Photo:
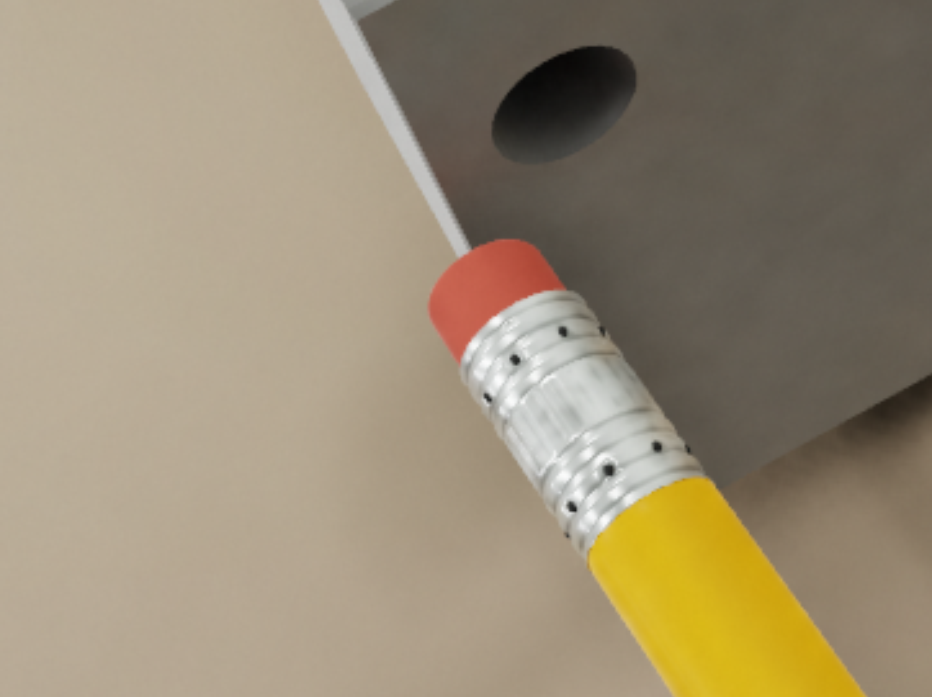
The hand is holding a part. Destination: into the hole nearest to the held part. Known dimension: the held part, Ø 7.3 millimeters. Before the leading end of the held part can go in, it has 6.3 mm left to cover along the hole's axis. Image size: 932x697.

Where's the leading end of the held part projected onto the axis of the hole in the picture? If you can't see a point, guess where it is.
(618, 193)

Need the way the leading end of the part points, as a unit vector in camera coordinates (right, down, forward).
[-0.51, -0.74, 0.43]

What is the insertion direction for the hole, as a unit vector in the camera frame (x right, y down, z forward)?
[-0.44, -0.78, 0.43]

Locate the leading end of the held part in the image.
(479, 278)

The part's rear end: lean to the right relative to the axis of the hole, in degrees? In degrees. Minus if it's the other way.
+5

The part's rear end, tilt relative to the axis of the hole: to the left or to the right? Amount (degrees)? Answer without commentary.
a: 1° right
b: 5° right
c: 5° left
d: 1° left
b

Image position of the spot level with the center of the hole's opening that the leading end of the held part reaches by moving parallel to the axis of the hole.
(430, 190)

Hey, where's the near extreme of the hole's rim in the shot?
(542, 62)

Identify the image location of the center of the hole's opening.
(565, 106)

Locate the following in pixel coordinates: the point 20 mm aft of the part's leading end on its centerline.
(687, 581)
